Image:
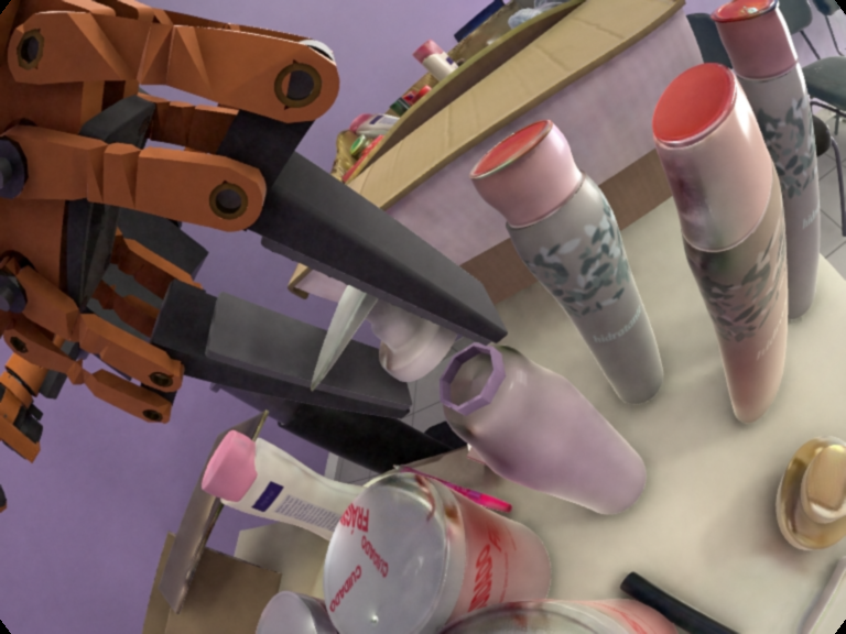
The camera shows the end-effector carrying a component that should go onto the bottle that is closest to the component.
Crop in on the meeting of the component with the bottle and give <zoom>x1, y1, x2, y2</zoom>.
<zoom>260, 220, 530, 490</zoom>
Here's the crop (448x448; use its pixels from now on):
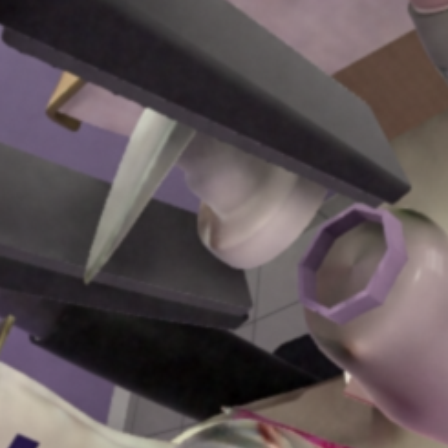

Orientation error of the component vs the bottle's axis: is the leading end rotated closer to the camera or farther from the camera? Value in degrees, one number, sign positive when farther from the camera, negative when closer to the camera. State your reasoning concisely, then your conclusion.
If it were straight, the component would be seen about 59° from end-on
It's seen about 61° from end-on
Its rear end leans 61 - 59 = 2° farther from the camera, so its leading end points closer to the camera
=> -2

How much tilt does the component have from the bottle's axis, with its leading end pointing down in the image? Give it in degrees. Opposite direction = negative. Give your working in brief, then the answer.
Leading end at (276, 196)
20 mm back along its center line: (192, 139)
If it were straight, that would be at (197, 135)
The difference has a component of 5.6 px down in the image
At about 5.82 px/mm, that's 5.6 / 5.82 = 1.0 mm
Its rear end leans asin(1.0 / 20) = 3° that way, so its leading end points up in the image
=> -3
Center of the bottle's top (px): (341, 256)
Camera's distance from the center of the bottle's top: 12.3 cm
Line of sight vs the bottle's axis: 51°
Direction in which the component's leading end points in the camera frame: [0.73, 0.52, 0.45]
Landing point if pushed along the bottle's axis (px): (347, 250)
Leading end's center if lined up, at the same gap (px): (270, 203)
